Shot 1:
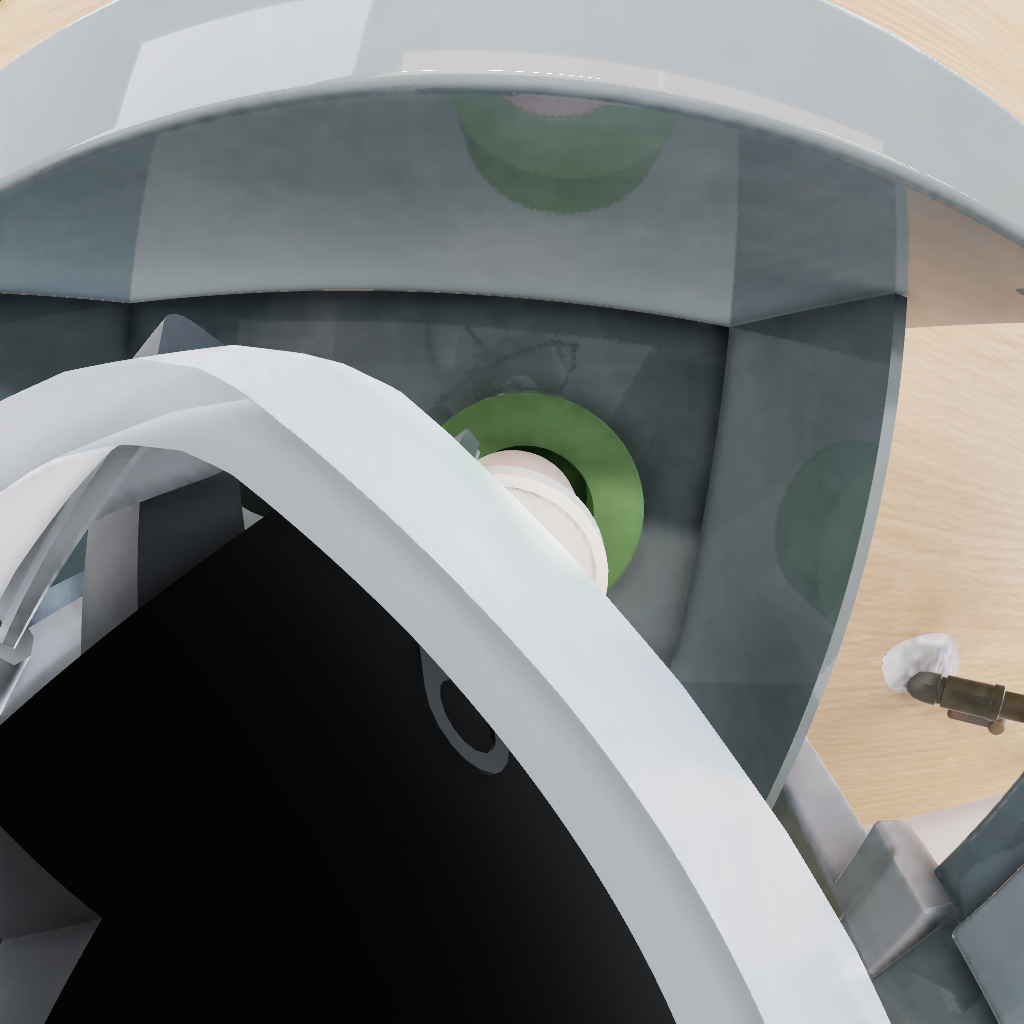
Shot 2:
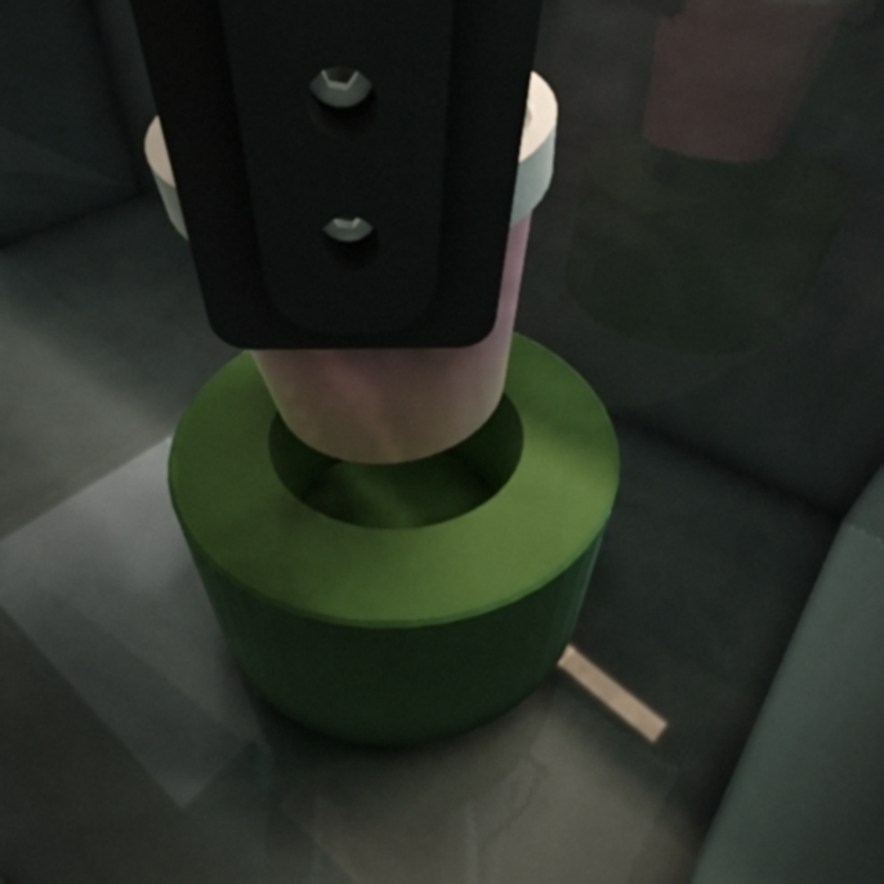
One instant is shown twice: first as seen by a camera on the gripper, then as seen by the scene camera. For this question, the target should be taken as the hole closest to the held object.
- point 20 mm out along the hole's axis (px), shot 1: (523, 530)
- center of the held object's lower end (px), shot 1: (513, 512)
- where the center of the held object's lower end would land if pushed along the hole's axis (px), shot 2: (391, 413)
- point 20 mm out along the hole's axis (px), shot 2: (394, 347)
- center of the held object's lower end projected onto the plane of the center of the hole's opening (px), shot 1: (514, 505)
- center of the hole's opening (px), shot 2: (397, 429)
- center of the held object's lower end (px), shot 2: (390, 377)
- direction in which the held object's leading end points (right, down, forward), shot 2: [0.05, 0.67, 0.74]
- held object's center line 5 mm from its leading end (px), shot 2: (387, 357)
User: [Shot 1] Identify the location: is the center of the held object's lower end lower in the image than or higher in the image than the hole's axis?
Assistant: higher
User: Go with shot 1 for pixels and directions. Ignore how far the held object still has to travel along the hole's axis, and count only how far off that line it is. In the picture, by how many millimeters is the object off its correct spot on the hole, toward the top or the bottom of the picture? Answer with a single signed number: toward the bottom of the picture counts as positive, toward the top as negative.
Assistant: -3.2 mm
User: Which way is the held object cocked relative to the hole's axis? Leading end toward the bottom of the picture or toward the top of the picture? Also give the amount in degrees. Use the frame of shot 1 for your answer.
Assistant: up, 5°
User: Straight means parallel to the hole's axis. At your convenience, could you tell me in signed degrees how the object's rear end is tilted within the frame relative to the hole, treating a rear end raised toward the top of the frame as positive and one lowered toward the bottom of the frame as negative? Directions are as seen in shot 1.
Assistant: -5°
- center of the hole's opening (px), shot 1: (524, 514)
